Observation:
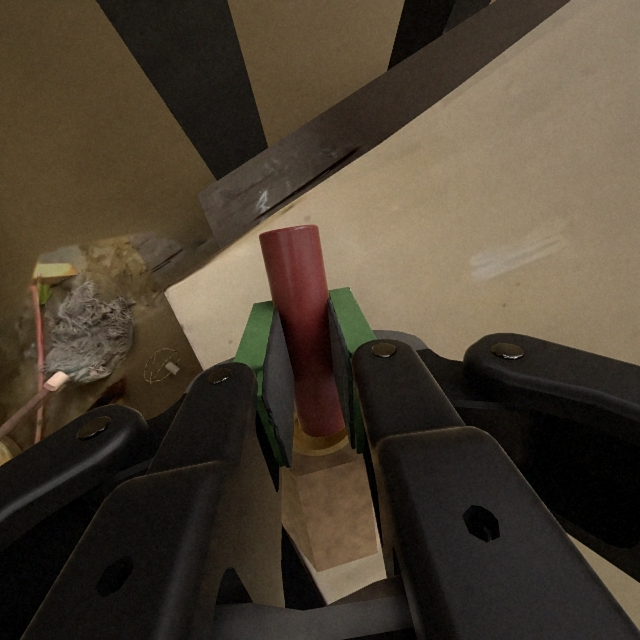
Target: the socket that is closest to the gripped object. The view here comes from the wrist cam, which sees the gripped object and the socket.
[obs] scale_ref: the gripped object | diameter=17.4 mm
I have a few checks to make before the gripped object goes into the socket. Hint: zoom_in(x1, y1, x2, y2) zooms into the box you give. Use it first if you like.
zoom_in(170, 210, 480, 520)
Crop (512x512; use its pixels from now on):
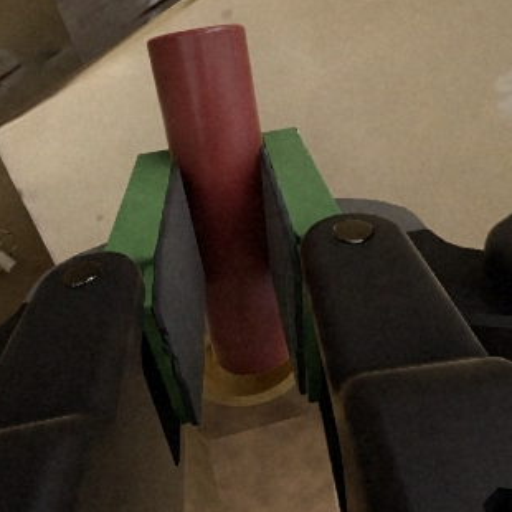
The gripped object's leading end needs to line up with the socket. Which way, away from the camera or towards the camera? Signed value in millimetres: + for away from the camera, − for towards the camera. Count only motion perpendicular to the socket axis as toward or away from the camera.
0.3
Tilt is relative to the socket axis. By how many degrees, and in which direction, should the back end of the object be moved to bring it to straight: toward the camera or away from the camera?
2.9°, toward the camera
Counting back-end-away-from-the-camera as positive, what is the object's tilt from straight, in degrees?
2.9 degrees
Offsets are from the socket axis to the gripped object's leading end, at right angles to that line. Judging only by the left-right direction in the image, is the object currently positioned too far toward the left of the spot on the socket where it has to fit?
No
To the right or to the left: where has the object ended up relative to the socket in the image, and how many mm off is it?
To the right, 1.6 mm
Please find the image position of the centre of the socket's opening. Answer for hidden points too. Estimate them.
[247, 357]
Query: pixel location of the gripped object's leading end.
[253, 349]
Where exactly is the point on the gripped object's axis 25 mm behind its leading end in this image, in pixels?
[234, 243]
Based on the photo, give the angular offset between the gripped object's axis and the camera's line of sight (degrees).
53.9
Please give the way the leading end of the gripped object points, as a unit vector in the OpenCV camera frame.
[0.16, 0.95, 0.27]
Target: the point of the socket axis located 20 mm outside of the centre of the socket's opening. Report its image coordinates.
[233, 277]
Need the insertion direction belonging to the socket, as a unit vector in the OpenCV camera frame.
[0.15, 0.94, 0.32]
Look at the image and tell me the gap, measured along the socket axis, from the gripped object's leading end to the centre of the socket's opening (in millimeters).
2.0
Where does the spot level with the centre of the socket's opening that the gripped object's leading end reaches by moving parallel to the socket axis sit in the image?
[255, 356]
